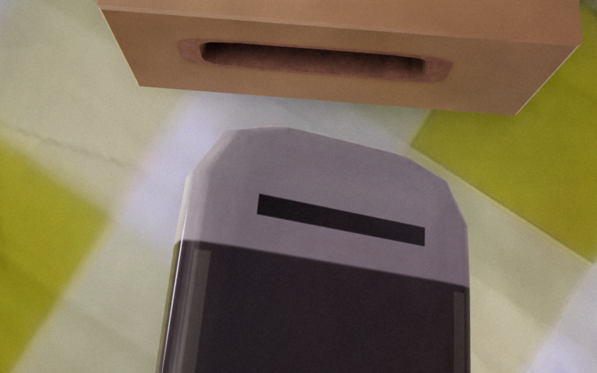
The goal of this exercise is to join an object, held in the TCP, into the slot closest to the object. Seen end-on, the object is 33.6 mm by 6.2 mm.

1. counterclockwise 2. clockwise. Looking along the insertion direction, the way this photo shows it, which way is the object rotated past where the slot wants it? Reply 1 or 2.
2
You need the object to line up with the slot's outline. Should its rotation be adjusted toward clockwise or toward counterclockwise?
It should be adjusted toward counterclockwise.
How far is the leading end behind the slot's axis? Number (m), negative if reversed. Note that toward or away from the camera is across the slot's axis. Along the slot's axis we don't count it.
-0.0159
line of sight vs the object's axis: 67°
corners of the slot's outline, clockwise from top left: [197, 39], [433, 58], [422, 81], [203, 64]
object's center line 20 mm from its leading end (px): [327, 323]
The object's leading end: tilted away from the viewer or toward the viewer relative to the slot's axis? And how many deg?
away, 1°
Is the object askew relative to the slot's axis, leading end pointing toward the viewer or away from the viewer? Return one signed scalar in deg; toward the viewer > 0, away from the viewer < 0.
-1
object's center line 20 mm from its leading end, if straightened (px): [328, 324]
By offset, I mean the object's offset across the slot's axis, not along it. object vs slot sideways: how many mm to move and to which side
4.1 mm, left
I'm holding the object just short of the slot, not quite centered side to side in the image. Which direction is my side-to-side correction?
Leftward.
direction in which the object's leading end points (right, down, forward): [0.09, -0.94, 0.32]
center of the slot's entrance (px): [313, 61]
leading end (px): [339, 147]
